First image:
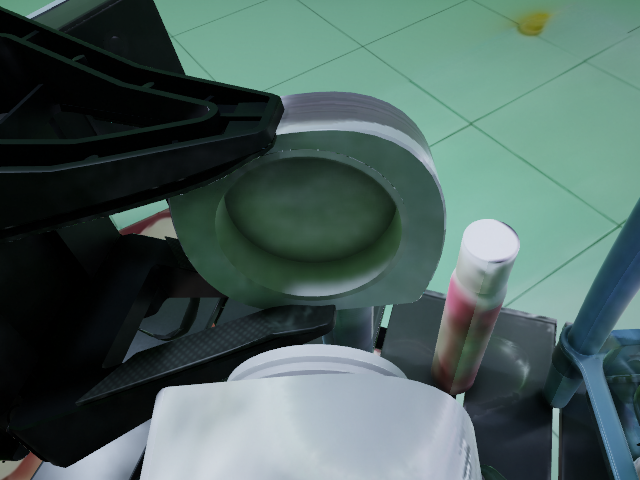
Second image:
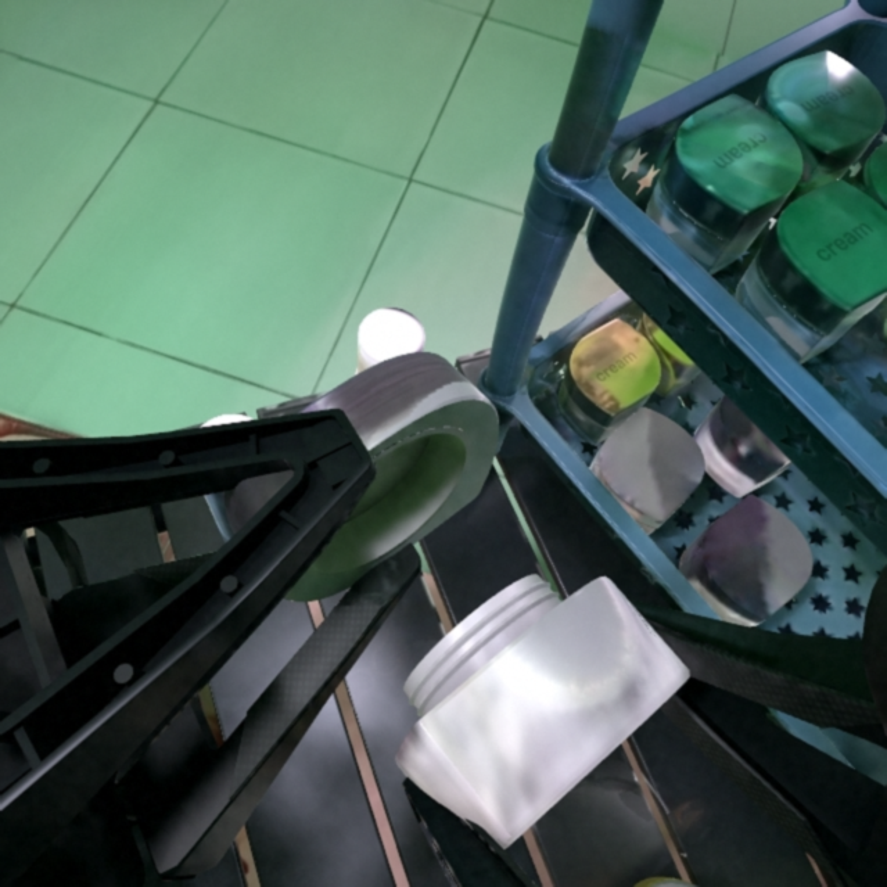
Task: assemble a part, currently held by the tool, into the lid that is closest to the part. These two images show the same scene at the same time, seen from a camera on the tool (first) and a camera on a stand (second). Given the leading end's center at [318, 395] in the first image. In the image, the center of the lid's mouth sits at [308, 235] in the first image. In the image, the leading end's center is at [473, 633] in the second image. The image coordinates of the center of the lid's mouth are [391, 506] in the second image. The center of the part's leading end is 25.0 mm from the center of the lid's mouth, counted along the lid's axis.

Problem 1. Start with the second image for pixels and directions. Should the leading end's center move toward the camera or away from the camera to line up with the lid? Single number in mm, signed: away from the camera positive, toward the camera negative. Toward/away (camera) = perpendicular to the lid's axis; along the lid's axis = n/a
-18.9

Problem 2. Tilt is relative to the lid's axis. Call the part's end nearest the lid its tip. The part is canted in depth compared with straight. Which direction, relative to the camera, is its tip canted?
Toward the camera

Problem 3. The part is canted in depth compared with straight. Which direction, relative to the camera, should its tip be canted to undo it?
Away from the camera

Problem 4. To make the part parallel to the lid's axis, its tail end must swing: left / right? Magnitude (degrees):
0°
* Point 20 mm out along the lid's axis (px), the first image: [303, 311]
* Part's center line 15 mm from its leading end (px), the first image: [317, 474]
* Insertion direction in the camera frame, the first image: [0.03, -0.68, 0.73]
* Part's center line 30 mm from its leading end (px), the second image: [574, 757]
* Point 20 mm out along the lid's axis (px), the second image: [454, 582]
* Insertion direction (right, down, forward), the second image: [-0.61, -0.67, 0.42]
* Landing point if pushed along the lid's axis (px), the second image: [400, 544]
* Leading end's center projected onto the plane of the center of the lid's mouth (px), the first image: [321, 297]

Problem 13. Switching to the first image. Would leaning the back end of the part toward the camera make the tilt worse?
No
